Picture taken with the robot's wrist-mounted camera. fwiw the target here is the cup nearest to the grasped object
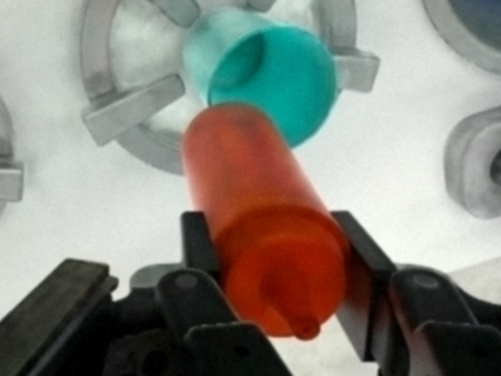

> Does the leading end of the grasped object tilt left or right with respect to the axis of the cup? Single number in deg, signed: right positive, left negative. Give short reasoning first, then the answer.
Leading end at (230, 147)
50 mm back along its center line: (253, 202)
If it were straight, that would be at (276, 213)
The difference has a component of 23.5 px left
At about 3.34 px/mm, that's 23.5 / 3.34 = 7.0 mm
Its rear end leans asin(7.0 / 50) = 8° that way, so its leading end points right
Answer: 8
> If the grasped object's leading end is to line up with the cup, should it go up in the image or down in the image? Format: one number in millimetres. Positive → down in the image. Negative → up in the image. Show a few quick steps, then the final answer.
Leading end at (230, 147), cup at (273, 93)
Gap along the axis ≈ 4.0 mm
Pushed straight in, it lands at (227, 143)
Its miss has a component of 48.0 px down in the image
Scale that way ≈ 2.59 px/mm
Offset = 48.0 / 2.59 = 18.5 mm
Answer: -18.5
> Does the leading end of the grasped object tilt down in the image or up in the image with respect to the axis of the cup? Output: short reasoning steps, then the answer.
Leading end at (230, 147)
50 mm back along its center line: (253, 202)
If it were straight, that would be at (276, 213)
The difference has a component of 11.4 px up in the image
At about 3.06 px/mm, that's 11.4 / 3.06 = 3.7 mm
Its rear end leans asin(3.7 / 50) = 4° that way, so its leading end points down in the image
Answer: down
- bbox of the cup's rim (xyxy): [211, 30, 334, 152]
